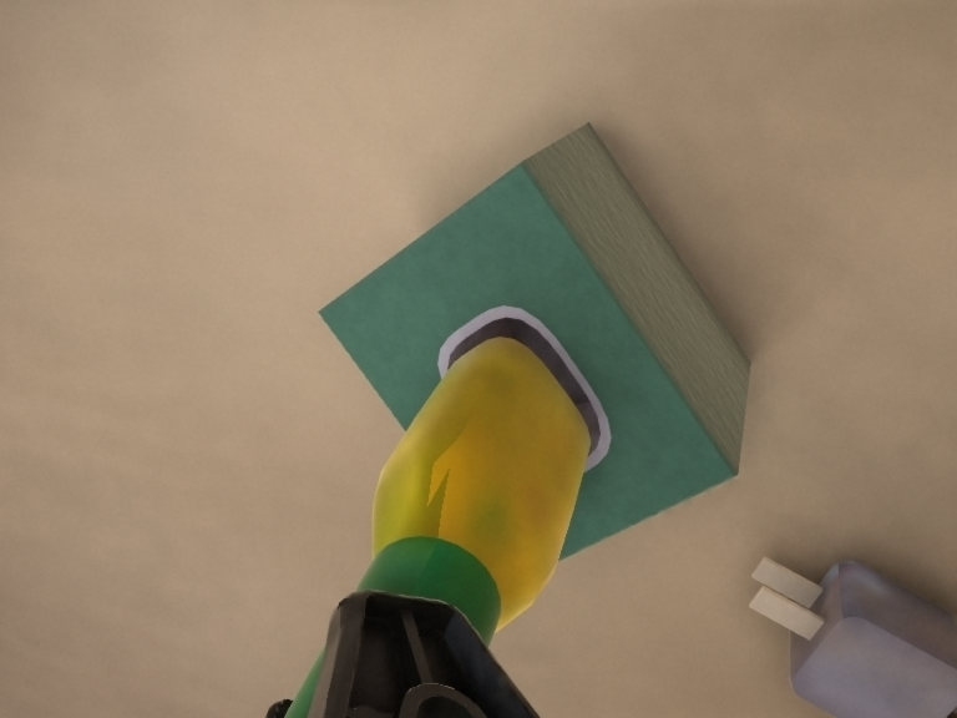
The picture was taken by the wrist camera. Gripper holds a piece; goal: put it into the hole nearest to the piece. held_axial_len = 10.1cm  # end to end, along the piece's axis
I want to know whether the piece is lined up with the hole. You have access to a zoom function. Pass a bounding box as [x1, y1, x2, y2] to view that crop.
[350, 240, 740, 630]
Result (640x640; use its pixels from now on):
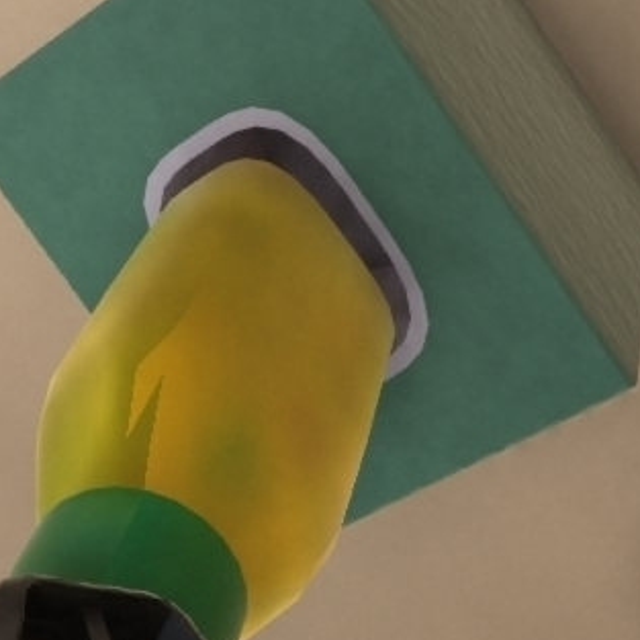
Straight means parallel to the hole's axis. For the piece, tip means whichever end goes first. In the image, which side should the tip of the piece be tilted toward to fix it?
Right
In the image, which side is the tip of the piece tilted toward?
Left
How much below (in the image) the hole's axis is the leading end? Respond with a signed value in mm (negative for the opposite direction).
0
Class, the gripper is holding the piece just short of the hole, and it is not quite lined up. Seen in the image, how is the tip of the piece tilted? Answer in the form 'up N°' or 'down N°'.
up 2°
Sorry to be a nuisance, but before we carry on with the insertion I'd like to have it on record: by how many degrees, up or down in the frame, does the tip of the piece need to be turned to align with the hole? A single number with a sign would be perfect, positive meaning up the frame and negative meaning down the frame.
-2°
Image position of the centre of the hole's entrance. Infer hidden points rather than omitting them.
[283, 263]
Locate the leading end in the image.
[278, 275]
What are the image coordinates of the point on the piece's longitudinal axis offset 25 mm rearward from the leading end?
[227, 388]
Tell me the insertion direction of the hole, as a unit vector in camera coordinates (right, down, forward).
[0.30, -0.34, 0.89]
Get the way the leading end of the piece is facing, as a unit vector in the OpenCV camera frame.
[0.24, -0.39, 0.89]
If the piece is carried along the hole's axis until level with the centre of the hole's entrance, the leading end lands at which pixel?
[288, 260]
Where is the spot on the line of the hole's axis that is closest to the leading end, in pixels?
[273, 278]
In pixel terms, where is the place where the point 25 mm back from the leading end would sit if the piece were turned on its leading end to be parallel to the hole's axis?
[210, 377]
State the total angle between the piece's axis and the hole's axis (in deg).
5
